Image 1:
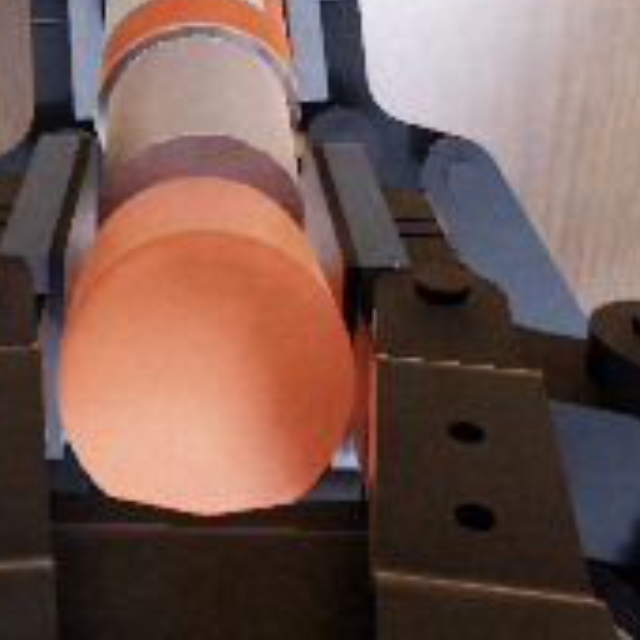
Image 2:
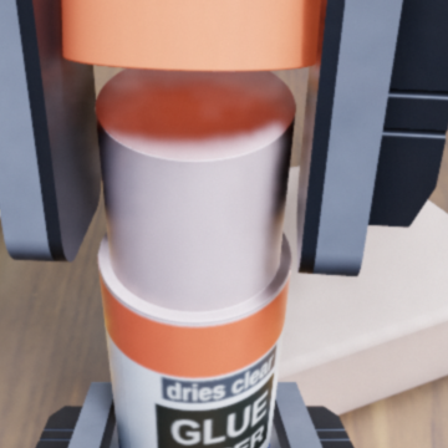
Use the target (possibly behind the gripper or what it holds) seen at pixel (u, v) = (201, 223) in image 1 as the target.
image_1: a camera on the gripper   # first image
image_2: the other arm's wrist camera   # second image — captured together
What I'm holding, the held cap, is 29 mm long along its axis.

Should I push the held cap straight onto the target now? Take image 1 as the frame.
No. Tilt the held cap's tail end 24.0 degrees farther from the camera, pivoting on its leading end. Move the held cap 4.4 mm closer to the camera. Then push it straight on.
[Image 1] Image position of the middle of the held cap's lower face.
[199, 298]
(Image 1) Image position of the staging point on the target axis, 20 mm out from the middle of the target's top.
[206, 340]
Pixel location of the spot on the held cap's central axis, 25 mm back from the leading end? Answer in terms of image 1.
[204, 370]
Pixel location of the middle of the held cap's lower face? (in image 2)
[189, 59]
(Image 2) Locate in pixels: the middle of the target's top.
[195, 101]
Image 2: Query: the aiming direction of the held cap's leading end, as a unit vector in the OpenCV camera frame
[-0.02, 0.93, 0.37]
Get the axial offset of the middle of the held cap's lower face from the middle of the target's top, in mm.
7.9 mm
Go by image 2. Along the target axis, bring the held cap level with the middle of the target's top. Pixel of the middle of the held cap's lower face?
[189, 122]
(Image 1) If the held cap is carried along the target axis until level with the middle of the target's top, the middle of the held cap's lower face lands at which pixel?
[198, 254]
